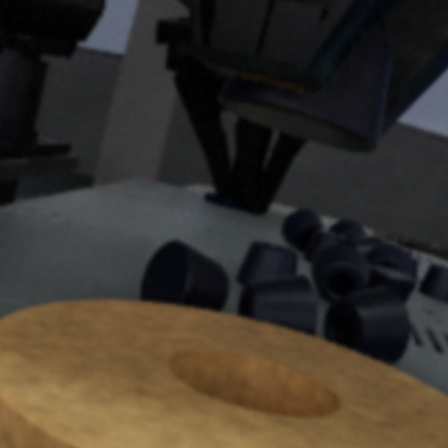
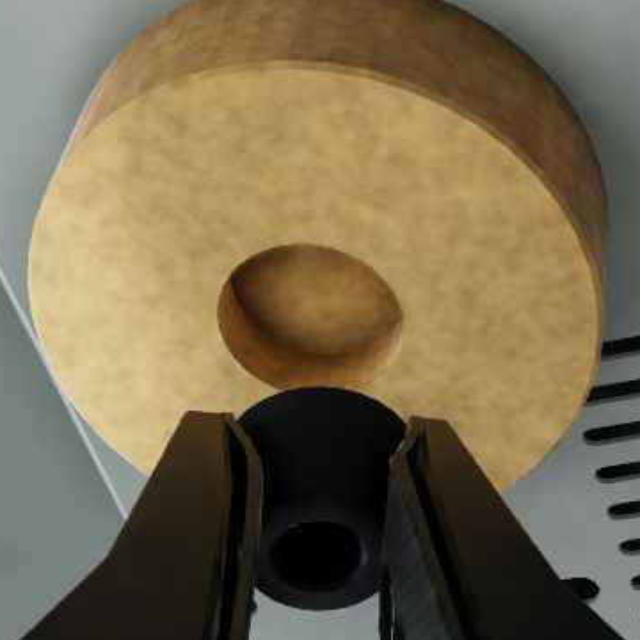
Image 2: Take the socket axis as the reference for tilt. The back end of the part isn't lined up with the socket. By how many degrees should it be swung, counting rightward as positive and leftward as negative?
-7°
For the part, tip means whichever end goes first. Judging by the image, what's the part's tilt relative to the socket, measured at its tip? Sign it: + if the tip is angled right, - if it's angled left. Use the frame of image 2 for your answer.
-7°
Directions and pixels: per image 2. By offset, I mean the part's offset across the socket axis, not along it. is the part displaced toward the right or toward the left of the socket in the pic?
toward the right
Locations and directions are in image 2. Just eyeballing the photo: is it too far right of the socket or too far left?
It's too far right.
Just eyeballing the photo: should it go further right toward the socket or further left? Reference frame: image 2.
It should go further left.
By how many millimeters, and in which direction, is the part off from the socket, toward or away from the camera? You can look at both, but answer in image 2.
5.7 mm toward the camera
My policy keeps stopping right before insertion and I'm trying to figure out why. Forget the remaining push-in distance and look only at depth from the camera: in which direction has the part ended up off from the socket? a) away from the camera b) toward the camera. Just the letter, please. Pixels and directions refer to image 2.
b
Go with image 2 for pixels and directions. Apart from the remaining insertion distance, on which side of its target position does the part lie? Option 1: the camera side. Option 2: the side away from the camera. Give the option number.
1
